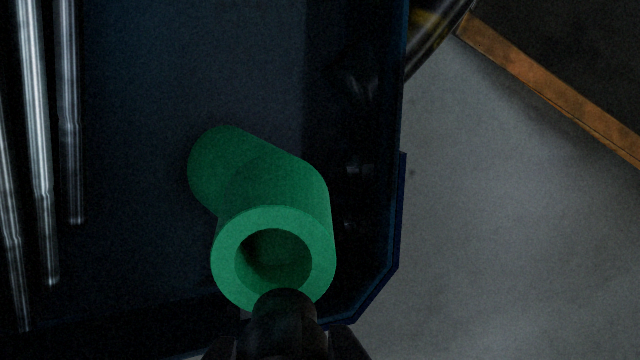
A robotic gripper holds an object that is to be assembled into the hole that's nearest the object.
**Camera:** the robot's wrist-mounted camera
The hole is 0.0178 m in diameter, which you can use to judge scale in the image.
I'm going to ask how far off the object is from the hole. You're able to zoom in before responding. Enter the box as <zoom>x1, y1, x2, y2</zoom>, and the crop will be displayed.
<zoom>160, 110, 410, 360</zoom>
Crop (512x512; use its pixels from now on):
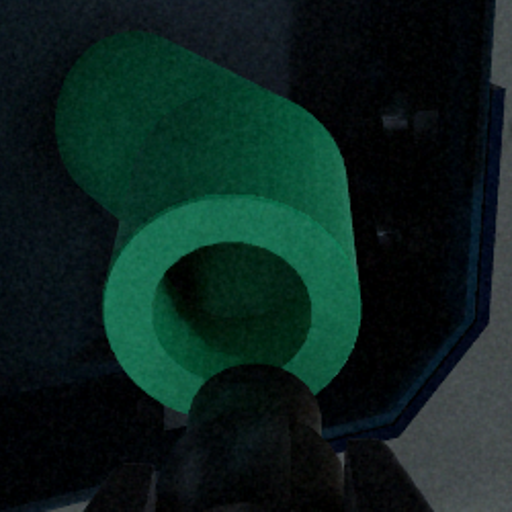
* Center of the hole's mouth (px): (231, 313)
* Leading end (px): (254, 417)
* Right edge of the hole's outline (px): (312, 317)
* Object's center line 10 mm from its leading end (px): (252, 480)
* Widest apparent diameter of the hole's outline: 161 px
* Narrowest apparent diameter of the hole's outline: 140 px
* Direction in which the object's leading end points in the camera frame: [-0.03, -0.37, 0.93]
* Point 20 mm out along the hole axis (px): (225, 414)
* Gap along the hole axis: 24 mm
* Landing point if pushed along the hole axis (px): (258, 295)
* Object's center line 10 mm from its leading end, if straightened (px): (252, 481)
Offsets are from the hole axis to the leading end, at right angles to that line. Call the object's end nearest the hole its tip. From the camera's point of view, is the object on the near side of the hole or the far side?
The near side.
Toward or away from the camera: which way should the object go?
Away from the camera
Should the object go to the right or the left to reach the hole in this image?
The left
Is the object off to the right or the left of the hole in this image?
The right
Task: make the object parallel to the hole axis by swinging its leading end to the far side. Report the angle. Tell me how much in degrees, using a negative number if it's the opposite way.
-1
